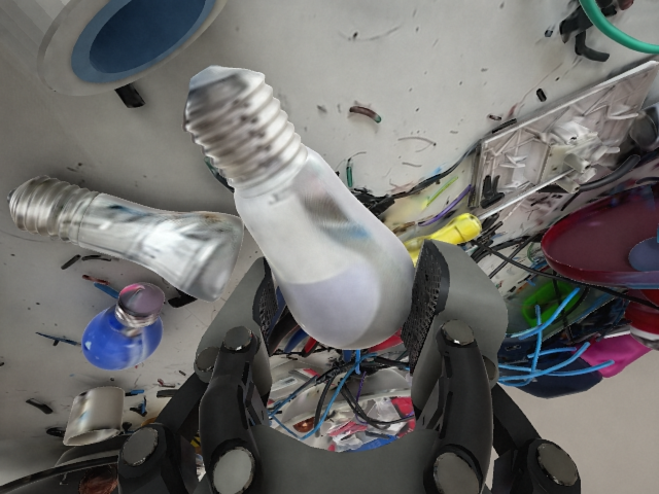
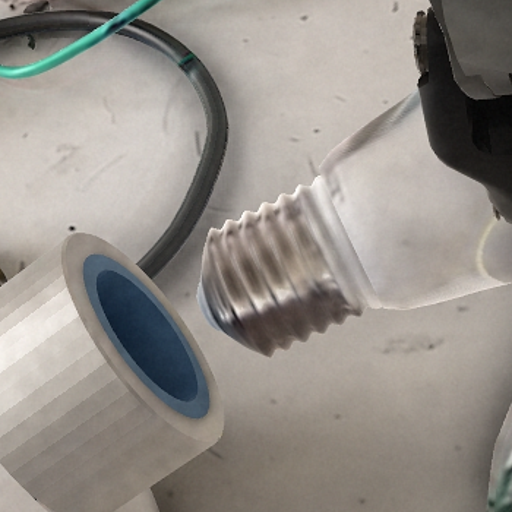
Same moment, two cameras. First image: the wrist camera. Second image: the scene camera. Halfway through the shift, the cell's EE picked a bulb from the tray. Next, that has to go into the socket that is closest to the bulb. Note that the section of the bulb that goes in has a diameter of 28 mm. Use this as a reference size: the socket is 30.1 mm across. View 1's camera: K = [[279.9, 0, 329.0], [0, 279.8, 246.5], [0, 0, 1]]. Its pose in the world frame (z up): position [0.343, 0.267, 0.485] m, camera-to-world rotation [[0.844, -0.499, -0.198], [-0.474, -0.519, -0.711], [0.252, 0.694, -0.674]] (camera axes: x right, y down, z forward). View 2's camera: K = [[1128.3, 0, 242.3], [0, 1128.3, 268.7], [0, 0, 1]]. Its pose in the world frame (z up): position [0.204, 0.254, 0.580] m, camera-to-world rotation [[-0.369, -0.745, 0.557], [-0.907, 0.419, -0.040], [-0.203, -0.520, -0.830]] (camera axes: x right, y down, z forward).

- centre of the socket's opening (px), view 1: (151, 31)
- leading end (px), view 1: (201, 71)
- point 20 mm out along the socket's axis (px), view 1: (216, 115)
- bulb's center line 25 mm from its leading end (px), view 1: (259, 154)
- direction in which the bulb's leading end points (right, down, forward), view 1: [-0.44, -0.64, -0.63]
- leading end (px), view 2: (204, 310)
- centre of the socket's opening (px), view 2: (148, 334)
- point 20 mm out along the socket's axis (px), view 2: (231, 275)
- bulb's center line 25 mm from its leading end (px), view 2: (321, 255)
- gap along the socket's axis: 10 mm
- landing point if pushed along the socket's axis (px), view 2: (165, 338)
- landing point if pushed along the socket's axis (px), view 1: (171, 31)
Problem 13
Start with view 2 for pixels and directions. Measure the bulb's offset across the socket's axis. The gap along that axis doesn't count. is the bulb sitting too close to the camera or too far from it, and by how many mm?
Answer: too far from the camera, 7 mm
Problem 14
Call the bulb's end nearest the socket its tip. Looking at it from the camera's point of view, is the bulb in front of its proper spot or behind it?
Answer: behind
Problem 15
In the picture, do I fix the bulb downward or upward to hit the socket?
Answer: Fix it upward in the picture.
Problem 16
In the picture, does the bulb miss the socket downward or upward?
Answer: It misses downward in the picture.
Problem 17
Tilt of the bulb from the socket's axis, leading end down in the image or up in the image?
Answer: up
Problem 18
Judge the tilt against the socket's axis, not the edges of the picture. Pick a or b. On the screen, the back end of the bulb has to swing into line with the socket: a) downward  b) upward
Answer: b
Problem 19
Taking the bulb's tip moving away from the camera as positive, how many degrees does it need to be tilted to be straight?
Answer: 7°
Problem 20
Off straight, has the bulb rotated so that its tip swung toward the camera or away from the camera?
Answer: Toward the camera
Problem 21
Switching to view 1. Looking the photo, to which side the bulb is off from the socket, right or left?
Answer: Right
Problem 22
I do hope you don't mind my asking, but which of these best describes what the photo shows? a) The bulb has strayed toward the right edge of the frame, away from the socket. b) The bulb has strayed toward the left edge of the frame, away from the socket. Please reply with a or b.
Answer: a
